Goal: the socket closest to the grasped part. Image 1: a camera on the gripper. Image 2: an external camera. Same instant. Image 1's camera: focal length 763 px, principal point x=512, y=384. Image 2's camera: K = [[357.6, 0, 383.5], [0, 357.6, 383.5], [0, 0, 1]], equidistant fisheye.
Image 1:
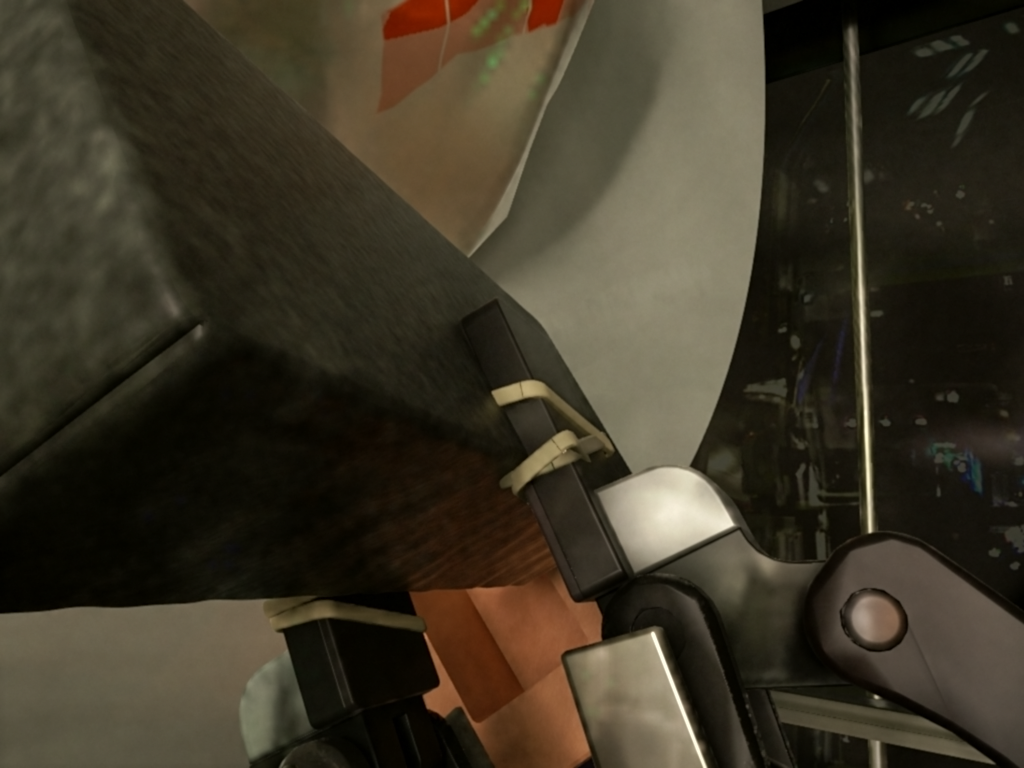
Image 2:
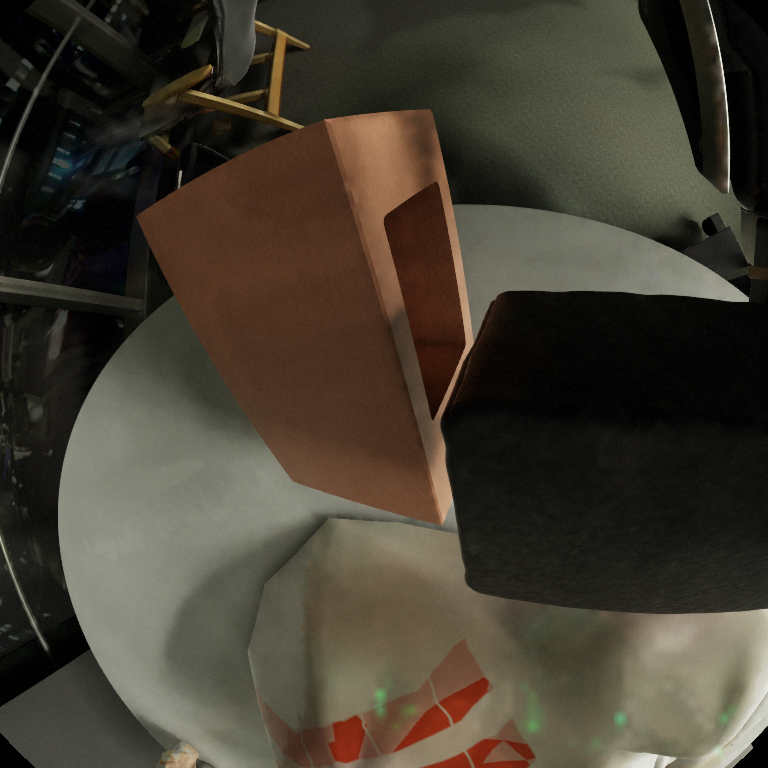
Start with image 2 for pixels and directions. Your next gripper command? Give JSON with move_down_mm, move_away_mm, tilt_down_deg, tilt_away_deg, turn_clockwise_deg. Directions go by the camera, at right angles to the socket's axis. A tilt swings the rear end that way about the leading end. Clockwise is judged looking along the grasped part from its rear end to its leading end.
{"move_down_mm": -30.4, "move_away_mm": 17.4, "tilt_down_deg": 3, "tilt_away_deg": 0, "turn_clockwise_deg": -6}

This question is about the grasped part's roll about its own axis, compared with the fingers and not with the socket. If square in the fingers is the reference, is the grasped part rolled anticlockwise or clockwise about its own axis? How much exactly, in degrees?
anticlockwise, 4 deg
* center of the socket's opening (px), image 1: x=476, y=589
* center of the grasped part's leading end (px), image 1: x=535, y=450
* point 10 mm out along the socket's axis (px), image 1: x=458, y=588
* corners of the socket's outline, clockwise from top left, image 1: x=376, y=542, x=476, y=463, x=591, y=643, x=475, y=727
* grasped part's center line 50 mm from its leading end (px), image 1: x=430, y=405
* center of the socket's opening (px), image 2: x=437, y=298
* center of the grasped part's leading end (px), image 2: x=478, y=455
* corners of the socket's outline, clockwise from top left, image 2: x=381, y=217, x=437, y=179, x=466, y=345, x=432, y=423
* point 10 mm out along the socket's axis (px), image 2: x=479, y=299
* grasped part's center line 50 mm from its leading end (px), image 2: x=746, y=474
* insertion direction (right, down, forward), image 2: [-0.88, -0.10, 0.47]
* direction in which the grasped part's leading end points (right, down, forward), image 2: [-0.88, -0.05, 0.47]
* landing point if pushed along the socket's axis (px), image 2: x=393, y=440
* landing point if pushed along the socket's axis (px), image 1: x=558, y=463

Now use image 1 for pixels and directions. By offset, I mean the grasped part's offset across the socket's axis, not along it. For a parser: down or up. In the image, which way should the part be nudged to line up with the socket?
down

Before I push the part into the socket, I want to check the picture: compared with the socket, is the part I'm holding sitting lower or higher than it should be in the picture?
higher

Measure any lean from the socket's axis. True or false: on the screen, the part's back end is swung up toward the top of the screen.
False

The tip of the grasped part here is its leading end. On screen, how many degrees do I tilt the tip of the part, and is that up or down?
3°, down
